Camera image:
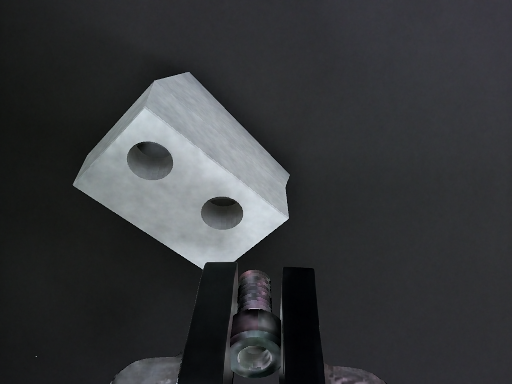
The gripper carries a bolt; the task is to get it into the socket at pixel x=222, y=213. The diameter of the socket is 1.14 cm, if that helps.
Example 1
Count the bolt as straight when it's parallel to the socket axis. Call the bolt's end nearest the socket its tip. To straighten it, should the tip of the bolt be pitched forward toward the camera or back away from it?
The tip should be pitched forward toward the camera.

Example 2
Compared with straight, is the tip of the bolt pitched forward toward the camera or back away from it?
The tip is pitched back away from the camera.

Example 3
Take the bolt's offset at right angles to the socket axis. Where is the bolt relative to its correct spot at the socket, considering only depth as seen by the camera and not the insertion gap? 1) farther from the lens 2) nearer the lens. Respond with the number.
1

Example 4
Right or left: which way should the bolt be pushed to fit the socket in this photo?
It should be pushed to the left.
